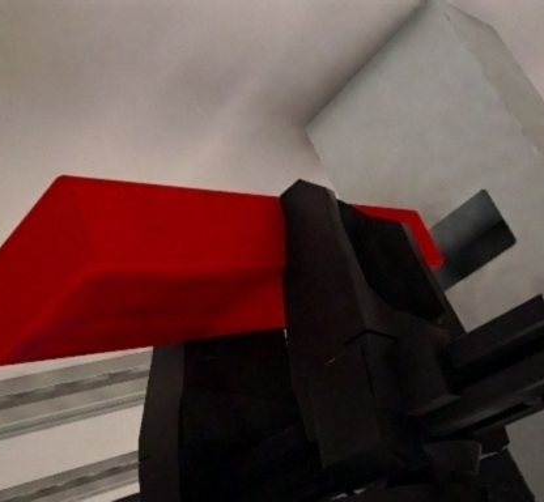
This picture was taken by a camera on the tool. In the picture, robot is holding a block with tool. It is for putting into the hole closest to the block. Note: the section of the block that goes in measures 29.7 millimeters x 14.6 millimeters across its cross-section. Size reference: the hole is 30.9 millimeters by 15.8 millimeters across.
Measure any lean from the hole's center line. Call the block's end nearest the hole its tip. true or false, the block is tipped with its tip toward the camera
false

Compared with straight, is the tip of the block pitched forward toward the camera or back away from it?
The tip is pitched back away from the camera.

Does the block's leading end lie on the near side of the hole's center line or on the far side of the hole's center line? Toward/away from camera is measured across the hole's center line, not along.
far side

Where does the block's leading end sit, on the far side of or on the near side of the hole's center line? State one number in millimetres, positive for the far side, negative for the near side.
8.9

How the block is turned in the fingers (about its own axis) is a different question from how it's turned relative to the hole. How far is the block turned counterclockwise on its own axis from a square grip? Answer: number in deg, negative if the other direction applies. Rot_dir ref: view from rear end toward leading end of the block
1

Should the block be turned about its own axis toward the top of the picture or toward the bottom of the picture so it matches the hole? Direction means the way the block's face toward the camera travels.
up

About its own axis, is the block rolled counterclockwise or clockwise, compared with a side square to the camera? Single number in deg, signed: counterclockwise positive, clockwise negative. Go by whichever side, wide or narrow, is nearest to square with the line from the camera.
29
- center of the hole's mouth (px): [451, 249]
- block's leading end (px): [386, 267]
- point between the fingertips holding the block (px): [272, 253]
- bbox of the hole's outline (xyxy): [394, 187, 518, 307]
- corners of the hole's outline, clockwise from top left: [394, 255], [484, 187], [518, 242], [420, 307]
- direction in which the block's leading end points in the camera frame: [0.64, 0.01, 0.77]

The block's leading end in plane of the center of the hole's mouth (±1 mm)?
no
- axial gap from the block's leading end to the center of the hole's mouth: 15.0 mm
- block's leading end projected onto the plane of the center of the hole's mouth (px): [420, 267]
